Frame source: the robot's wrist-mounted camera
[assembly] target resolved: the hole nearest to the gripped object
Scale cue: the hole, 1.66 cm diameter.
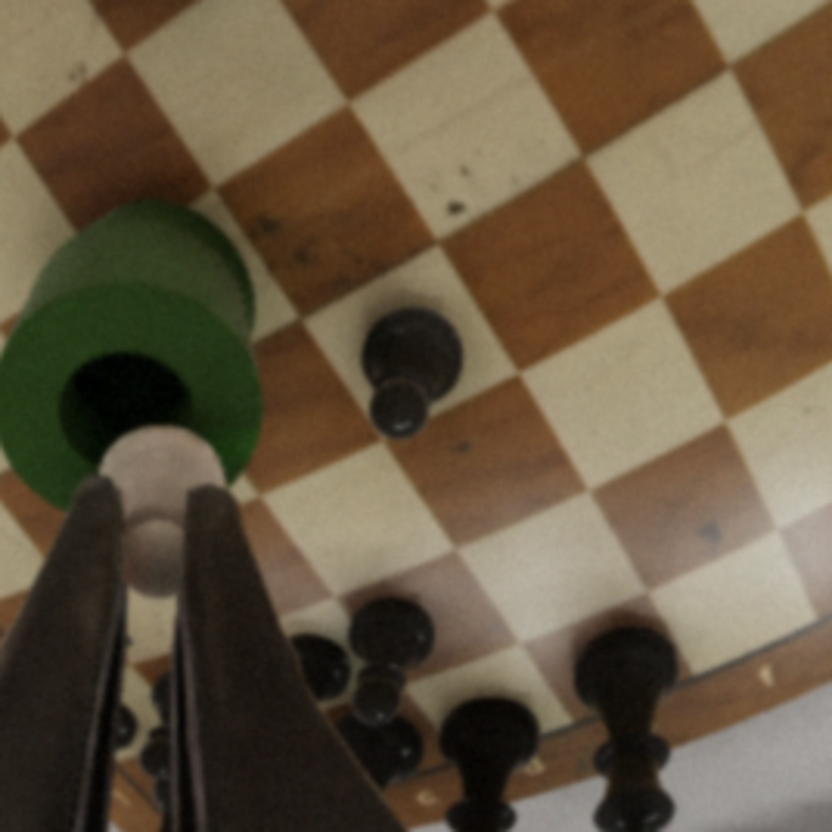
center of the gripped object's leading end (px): (161, 481)
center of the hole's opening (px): (125, 414)
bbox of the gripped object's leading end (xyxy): [98, 424, 224, 534]
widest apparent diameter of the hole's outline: 135 px
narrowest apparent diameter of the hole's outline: 120 px
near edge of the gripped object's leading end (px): (166, 423)
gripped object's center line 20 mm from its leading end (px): (157, 561)
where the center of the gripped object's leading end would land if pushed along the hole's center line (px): (161, 477)

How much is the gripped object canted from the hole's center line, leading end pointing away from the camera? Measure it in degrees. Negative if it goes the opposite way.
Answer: 4

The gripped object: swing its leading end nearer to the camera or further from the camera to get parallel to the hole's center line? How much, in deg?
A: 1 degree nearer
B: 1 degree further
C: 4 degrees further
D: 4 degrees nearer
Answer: D

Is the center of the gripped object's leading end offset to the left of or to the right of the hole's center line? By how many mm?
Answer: right, 5.0 mm

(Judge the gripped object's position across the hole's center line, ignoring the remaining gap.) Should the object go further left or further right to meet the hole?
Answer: left

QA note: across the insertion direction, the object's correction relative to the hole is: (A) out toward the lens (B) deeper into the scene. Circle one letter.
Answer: A

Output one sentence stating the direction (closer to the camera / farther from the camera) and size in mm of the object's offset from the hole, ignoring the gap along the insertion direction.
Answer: The object is 8.5 mm farther from the camera.
